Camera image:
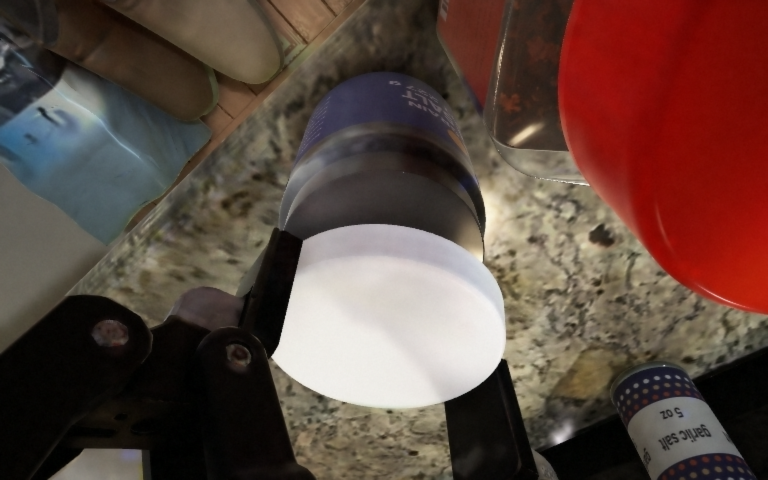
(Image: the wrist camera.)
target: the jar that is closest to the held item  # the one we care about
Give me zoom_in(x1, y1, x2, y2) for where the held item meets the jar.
zoom_in(220, 70, 630, 480)
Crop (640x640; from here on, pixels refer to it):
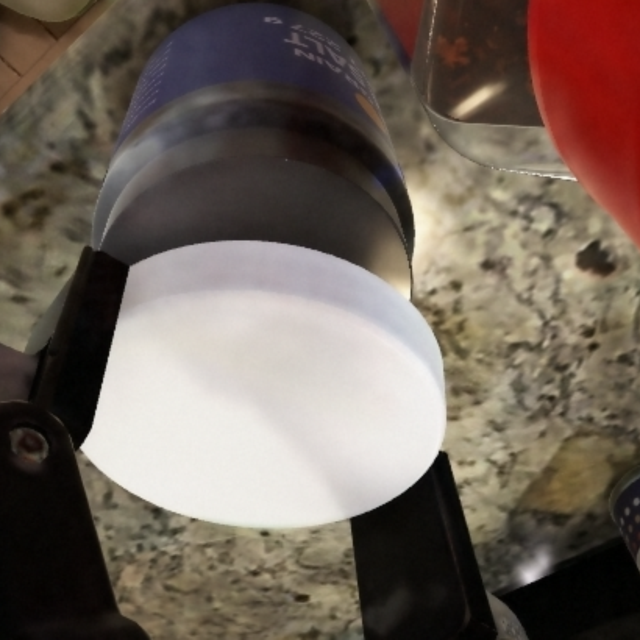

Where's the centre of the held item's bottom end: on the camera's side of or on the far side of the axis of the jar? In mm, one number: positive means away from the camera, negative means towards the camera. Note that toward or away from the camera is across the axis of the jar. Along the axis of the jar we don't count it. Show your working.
Leading end at (255, 378), jar at (253, 301)
Gap along the axis ≈ 8.7 mm
Pushed straight on, it lands at (254, 347)
Its miss has a component of 45.5 px away from the camera
Scale that way ≈ 4.19 px/mm
Offset = 45.5 / 4.19 = 10.9 mm
Answer: 10.9

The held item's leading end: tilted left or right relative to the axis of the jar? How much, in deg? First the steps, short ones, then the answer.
Leading end at (255, 378)
10 mm back along its center line: (249, 424)
If it were straight, that would be at (256, 419)
The difference has a component of 6.8 px left
At about 5.9 px/mm, that's 6.8 / 5.9 = 1.2 mm
Its tail end leans asin(1.2 / 10) = 7° that way, so its leading end points right
Answer: right, 7 deg

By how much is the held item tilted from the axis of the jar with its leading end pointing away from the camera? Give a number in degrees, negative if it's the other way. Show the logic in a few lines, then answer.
If it were straight, the held item would be seen about 43° from end-on
It's seen about 51° from end-on
Its tail end leans 51 - 43 = 8° away from the camera, so its leading end points towards the camera
Answer: -8

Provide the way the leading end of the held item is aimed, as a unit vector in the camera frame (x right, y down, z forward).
[0.10, -0.66, 0.74]

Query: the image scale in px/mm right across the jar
5.5

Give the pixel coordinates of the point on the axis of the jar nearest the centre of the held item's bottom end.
(253, 332)
